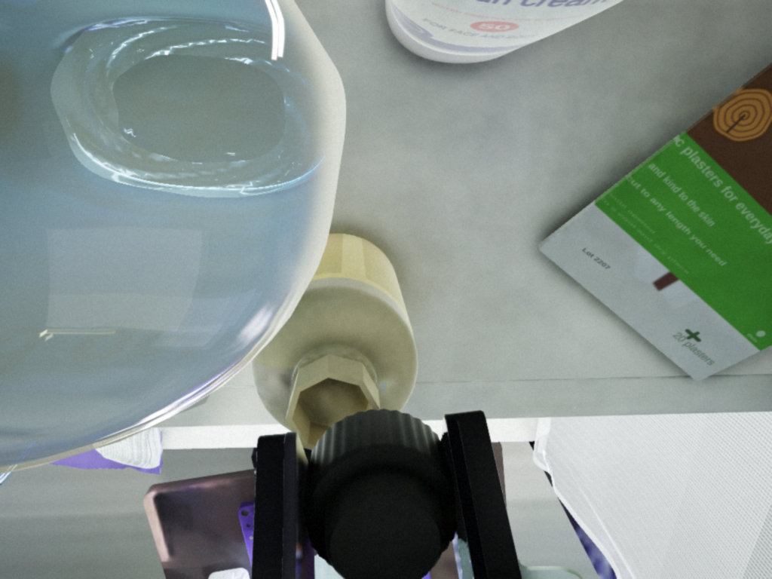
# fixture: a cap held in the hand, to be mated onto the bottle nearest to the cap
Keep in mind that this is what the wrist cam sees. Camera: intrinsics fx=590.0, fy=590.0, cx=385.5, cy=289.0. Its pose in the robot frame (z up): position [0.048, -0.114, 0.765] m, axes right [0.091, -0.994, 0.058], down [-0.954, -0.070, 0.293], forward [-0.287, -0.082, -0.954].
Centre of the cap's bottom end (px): (378, 472)
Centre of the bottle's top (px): (332, 415)
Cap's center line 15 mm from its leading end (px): (383, 523)
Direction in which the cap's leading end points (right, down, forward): [-0.06, -0.26, 0.96]
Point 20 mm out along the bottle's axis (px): (330, 464)
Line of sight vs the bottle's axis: 29.0 deg
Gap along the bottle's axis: 26.6 mm
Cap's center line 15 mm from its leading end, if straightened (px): (382, 525)
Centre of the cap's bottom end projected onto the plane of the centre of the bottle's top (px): (373, 405)
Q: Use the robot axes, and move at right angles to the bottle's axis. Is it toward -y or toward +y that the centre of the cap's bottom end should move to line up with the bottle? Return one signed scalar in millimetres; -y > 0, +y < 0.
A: -9.3
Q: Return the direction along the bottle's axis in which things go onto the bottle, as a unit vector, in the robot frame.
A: [0.00, 0.00, -1.00]
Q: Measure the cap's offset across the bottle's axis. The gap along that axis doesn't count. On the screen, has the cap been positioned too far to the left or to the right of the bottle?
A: It has been positioned too far to the right.
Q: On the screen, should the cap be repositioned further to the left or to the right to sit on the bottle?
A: It should be repositioned further to the left.
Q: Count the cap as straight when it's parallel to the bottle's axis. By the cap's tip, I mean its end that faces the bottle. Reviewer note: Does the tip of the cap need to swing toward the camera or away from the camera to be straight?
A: The tip needs to swing 1.7° toward the camera.
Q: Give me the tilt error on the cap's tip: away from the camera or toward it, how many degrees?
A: Away from the camera, 1.7°
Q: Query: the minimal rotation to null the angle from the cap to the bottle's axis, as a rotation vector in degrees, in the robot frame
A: [0, -2, 0]
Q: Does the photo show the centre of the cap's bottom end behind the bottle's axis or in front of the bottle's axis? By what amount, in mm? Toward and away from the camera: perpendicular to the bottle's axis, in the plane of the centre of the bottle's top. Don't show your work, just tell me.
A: 2.3 mm in front
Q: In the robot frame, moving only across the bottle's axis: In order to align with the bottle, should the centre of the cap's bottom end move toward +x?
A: No
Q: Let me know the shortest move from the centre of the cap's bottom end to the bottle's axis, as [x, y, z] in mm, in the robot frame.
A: [-3.1, 9.3, 0.0]
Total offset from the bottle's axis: 9.8 mm
